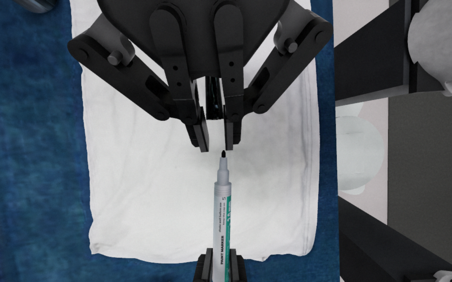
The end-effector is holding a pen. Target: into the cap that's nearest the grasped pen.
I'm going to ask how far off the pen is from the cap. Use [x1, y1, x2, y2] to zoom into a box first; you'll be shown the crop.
[180, 110, 280, 210]
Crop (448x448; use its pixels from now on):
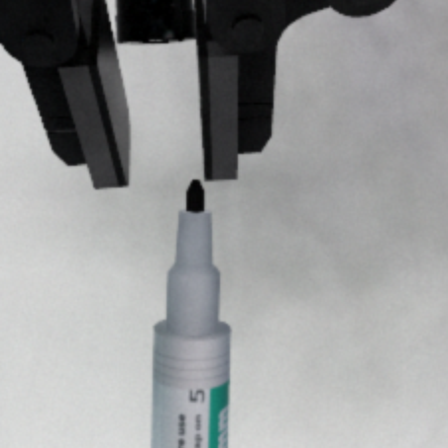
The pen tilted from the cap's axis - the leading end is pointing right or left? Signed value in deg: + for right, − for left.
5
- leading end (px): x=195, y=179
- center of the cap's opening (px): x=157, y=42
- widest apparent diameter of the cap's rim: 56 px
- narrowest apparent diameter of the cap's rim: 3 px
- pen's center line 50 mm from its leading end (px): x=190, y=412
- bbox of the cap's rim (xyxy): [129, 39, 185, 44]
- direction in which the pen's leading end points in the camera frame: [0.02, -1.00, -0.06]
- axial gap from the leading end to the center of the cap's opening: 29.0 mm
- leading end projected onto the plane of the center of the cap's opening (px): x=186, y=40
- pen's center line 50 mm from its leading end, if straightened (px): x=211, y=410
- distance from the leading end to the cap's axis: 6.0 mm
